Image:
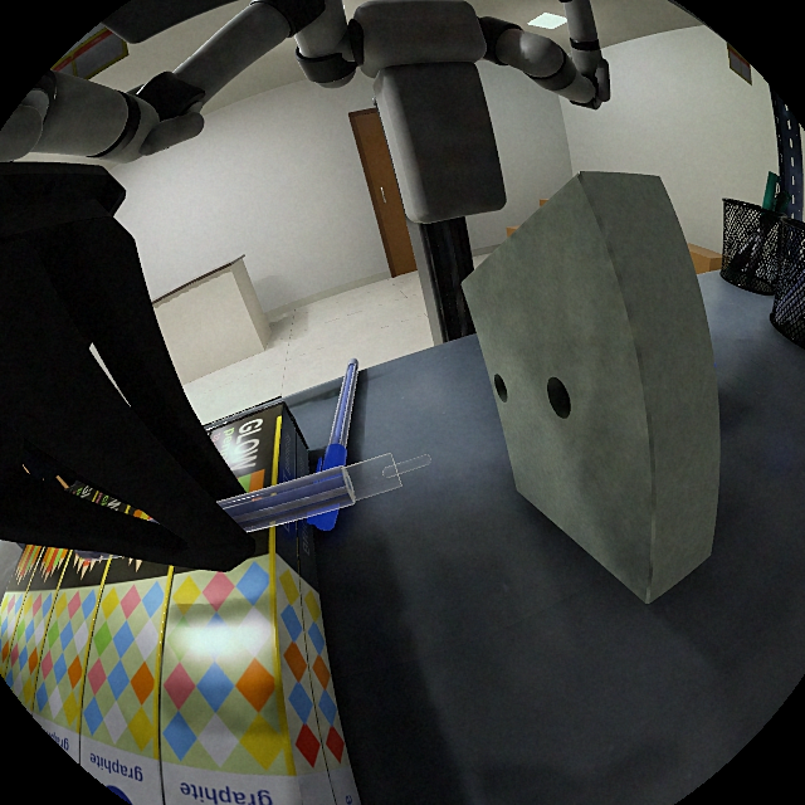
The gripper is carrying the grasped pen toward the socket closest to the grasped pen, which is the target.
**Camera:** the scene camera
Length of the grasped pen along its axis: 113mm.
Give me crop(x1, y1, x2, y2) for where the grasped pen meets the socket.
crop(240, 220, 690, 670)
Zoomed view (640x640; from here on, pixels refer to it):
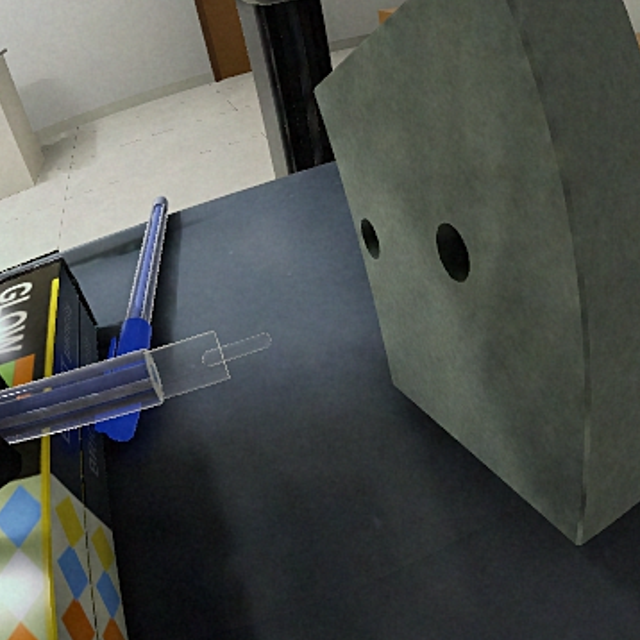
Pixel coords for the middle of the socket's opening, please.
(452, 252)
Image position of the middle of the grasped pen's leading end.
(270, 338)
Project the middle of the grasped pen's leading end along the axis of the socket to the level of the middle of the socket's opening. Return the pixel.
(461, 269)
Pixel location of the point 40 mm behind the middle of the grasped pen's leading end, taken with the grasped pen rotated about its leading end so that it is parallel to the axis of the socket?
(29, 409)
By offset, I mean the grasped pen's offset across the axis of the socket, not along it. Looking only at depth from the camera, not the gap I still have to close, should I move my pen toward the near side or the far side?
Toward the far side.
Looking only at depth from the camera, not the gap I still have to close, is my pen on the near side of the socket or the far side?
It's on the near side.
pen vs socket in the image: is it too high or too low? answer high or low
low
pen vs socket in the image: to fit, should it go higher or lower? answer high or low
high
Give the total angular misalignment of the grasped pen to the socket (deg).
1°
